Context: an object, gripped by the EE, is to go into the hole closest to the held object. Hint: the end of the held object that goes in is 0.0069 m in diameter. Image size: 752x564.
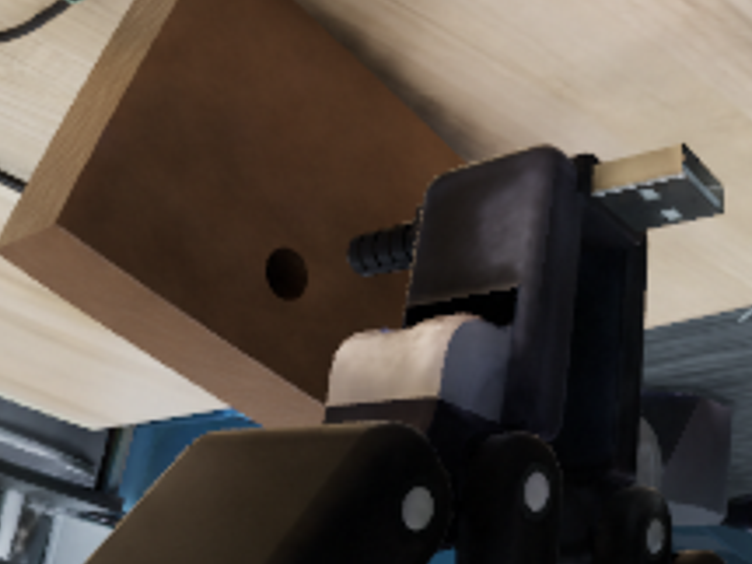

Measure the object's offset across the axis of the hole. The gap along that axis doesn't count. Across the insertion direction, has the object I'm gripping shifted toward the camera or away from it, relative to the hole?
It has shifted toward the camera.

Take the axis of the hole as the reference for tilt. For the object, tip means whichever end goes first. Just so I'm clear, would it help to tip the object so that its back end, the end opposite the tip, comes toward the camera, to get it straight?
Yes

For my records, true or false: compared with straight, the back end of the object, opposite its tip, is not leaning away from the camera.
False
